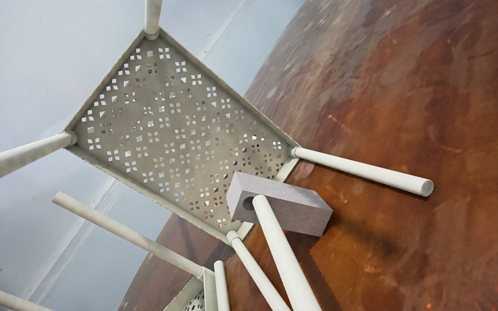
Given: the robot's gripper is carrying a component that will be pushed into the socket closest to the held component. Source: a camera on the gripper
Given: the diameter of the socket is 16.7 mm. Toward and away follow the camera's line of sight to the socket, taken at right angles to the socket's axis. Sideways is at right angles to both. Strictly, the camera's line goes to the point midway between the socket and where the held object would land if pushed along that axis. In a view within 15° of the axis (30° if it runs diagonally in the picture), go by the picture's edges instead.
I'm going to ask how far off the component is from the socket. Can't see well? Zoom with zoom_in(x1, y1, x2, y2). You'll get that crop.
zoom_in(200, 160, 300, 260)
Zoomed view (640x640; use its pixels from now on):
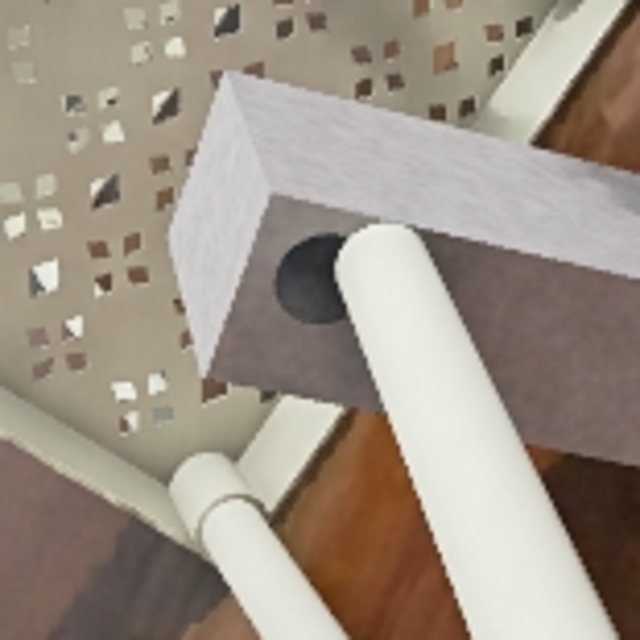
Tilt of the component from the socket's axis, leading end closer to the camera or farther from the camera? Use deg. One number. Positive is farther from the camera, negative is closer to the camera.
+1
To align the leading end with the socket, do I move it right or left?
left
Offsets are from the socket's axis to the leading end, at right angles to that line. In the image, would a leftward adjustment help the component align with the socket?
Yes
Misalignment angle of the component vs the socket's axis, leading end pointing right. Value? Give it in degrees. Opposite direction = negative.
+1
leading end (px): (381, 265)
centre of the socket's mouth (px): (324, 279)
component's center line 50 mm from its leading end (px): (455, 433)
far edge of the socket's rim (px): (341, 319)
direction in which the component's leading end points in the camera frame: [-0.17, -0.32, 0.93]
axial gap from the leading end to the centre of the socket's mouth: 0.0002 m
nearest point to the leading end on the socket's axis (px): (324, 280)
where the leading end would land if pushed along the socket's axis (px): (381, 264)
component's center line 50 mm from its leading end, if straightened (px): (461, 436)
